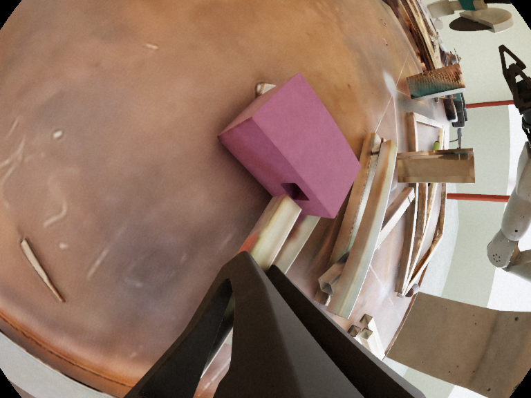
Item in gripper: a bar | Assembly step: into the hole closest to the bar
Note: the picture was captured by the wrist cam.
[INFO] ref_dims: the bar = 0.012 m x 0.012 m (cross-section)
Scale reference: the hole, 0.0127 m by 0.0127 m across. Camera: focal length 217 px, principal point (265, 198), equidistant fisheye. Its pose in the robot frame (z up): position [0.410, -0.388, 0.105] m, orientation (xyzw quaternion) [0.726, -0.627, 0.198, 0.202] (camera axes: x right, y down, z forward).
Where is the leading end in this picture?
(286, 203)

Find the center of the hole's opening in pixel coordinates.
(294, 191)

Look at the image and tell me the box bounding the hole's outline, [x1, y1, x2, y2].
[279, 182, 310, 200]

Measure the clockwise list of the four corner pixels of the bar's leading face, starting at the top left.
(271, 197), (286, 193), (302, 210), (287, 212)

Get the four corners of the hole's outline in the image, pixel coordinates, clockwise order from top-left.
(279, 183), (295, 182), (310, 200), (293, 199)

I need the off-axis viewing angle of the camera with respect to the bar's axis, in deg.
62 degrees

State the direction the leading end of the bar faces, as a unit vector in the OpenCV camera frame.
[0.49, -0.76, 0.43]

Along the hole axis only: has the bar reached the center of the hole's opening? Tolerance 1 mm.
No

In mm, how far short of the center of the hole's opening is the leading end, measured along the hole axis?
6.4 mm

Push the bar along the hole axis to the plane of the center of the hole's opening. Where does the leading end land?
(293, 193)

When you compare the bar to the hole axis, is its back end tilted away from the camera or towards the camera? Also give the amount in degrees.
Towards, 7 degrees

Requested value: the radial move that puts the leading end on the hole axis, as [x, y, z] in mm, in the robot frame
[0.8, 1.3, 2.2]

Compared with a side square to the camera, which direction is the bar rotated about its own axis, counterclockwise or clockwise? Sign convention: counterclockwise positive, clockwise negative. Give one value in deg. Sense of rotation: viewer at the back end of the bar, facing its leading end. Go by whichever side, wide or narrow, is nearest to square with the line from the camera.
-28

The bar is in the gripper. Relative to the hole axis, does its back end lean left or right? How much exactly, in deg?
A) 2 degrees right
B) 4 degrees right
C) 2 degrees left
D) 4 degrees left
B

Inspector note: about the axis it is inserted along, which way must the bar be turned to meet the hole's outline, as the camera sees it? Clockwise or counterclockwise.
clockwise

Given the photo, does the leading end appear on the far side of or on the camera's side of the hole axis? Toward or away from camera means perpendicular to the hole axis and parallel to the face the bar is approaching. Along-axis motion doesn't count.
Far side

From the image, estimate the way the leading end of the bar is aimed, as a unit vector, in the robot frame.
[0.83, -0.54, -0.13]
